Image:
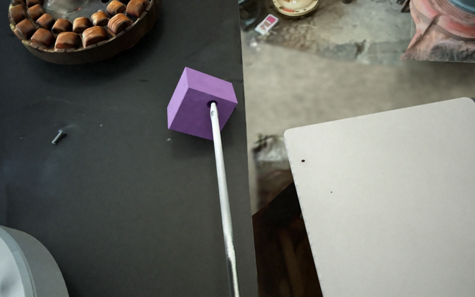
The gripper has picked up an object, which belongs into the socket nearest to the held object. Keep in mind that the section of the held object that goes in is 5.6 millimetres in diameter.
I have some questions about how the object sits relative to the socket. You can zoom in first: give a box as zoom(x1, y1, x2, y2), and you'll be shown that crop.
zoom(170, 70, 270, 170)
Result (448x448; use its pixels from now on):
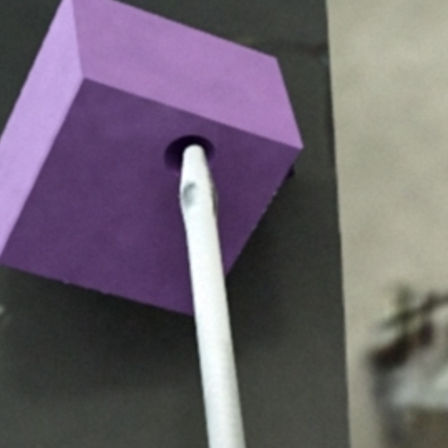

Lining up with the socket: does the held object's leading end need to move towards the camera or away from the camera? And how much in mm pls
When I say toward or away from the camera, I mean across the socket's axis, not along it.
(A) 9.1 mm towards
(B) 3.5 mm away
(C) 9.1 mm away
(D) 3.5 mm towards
B

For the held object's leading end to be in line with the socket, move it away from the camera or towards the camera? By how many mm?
Away, 3.5 mm
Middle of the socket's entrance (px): (190, 156)

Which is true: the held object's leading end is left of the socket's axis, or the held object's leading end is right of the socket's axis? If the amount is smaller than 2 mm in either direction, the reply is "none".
none

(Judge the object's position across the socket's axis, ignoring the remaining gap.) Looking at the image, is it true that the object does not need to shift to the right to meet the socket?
Yes

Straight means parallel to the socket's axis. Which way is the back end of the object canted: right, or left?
It's canted left.
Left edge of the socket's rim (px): (163, 162)

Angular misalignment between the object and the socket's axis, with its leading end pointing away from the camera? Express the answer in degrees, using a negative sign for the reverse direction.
2

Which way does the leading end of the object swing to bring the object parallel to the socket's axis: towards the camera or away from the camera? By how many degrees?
Towards, 2 deg
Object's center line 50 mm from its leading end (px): (219, 367)
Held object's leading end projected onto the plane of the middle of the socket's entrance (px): (191, 138)
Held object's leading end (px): (194, 153)
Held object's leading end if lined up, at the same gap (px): (193, 171)
